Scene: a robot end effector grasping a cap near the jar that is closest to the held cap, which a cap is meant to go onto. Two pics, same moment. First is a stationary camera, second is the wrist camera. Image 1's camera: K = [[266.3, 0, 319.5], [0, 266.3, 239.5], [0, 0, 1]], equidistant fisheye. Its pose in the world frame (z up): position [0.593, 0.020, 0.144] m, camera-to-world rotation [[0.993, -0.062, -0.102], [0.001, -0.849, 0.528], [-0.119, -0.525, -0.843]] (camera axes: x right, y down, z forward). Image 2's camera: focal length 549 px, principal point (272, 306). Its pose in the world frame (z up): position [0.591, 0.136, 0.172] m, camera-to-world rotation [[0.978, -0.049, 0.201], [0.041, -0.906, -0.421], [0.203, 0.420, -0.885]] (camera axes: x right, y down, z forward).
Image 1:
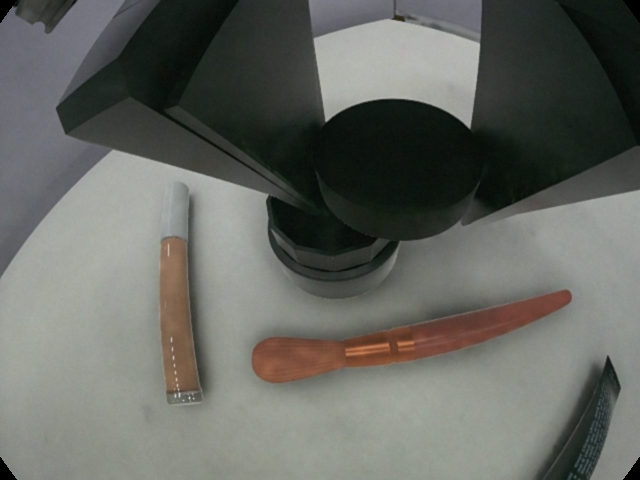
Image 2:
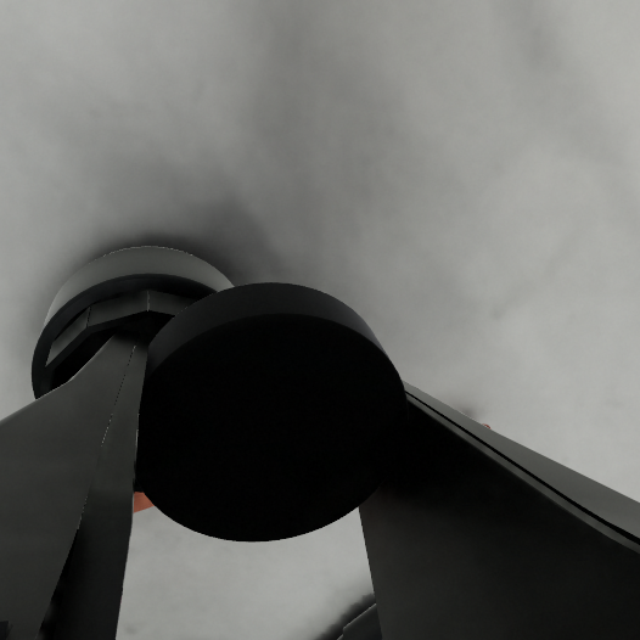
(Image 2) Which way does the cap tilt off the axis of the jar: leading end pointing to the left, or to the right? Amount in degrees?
right, 4 degrees

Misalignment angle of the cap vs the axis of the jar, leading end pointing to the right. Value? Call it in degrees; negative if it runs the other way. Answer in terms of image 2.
4

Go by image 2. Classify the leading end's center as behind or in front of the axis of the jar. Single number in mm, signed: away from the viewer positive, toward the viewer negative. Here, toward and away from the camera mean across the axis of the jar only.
-1
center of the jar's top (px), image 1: (331, 196)
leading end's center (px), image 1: (397, 173)
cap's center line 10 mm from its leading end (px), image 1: (398, 148)
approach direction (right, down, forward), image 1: [0.12, 0.52, 0.84]
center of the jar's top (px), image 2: (152, 410)
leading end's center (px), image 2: (263, 397)
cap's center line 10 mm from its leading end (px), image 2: (270, 431)
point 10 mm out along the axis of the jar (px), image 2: (153, 443)
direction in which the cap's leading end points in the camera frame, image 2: [-0.14, -0.44, 0.89]
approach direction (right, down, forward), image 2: [-0.20, -0.42, 0.88]
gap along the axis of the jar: 4 mm
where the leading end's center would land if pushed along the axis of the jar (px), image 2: (258, 384)
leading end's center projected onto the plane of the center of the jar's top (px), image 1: (395, 183)
